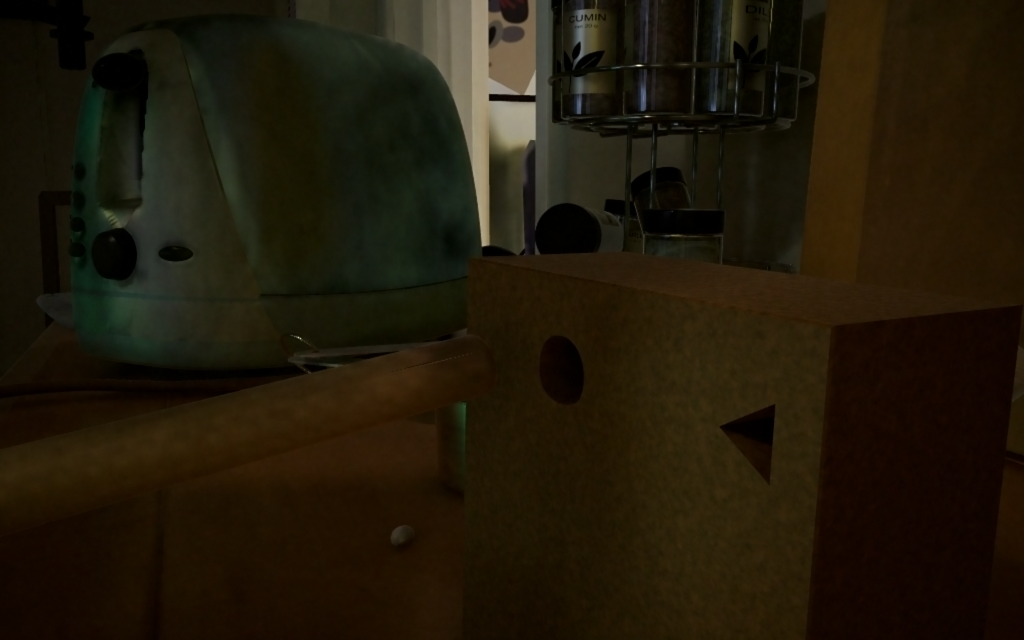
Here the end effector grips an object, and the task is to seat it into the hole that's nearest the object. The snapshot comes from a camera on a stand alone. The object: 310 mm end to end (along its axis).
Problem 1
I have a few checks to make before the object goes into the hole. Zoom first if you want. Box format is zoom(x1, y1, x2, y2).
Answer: zoom(280, 210, 650, 580)
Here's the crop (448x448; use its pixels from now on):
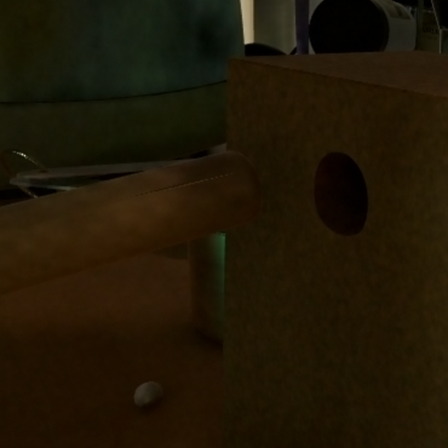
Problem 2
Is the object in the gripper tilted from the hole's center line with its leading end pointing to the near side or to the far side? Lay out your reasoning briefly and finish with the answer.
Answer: If it were straight, the object would be seen about 60° from end-on
It's seen about 62° from end-on
Its back end leans 62 - 60 = 2° to the far side, so its leading end points to the near side
So: Near side
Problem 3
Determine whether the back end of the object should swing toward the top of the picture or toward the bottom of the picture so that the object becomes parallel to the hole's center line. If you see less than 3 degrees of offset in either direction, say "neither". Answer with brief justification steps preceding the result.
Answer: Leading end at (251, 185)
20 mm back along its center line: (120, 219)
If it were straight, that would be at (118, 199)
The difference has a component of 19.8 px toward the bottom of the picture
At about 7.69 px/mm, that's 19.8 / 7.69 = 2.6 mm
Its back end leans asin(2.6 / 20) = 7° that way, so its leading end points toward the top of the picture
So: Up
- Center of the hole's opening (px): (340, 195)
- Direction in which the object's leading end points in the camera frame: [0.84, -0.20, 0.50]
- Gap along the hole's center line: 15.0 mm
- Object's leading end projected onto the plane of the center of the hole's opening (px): (338, 175)
